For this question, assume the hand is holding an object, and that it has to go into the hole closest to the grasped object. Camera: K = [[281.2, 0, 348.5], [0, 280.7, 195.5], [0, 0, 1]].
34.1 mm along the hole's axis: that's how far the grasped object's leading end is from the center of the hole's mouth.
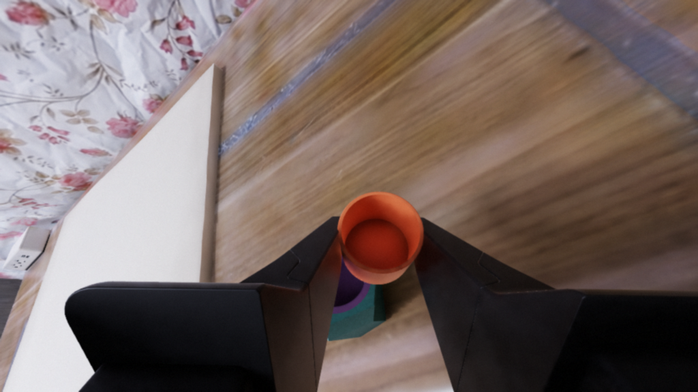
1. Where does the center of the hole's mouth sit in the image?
(334, 276)

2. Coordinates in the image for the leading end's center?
(376, 249)

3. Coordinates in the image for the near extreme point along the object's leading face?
(379, 285)

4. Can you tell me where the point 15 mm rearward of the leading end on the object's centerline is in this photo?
(378, 238)

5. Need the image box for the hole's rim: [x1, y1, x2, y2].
[303, 249, 364, 306]

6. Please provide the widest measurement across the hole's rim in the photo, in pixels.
62

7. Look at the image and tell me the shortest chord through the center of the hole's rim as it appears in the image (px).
56

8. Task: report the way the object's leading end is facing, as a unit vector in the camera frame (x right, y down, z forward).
[0.03, 0.44, 0.90]

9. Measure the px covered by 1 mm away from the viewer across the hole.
1.8

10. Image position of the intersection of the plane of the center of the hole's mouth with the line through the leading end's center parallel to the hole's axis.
(373, 286)

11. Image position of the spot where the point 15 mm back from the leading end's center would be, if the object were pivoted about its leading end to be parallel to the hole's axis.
(377, 227)

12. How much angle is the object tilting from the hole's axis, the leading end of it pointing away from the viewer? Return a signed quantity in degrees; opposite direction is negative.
17

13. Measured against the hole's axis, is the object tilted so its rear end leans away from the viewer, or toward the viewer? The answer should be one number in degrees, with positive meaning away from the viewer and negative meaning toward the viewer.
-17

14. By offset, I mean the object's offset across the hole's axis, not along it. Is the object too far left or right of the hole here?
right

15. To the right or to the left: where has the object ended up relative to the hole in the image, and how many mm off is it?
To the right, 20 mm

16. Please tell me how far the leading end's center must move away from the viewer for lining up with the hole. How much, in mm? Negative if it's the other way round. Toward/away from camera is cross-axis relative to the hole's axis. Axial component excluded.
7

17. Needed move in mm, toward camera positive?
-7 mm
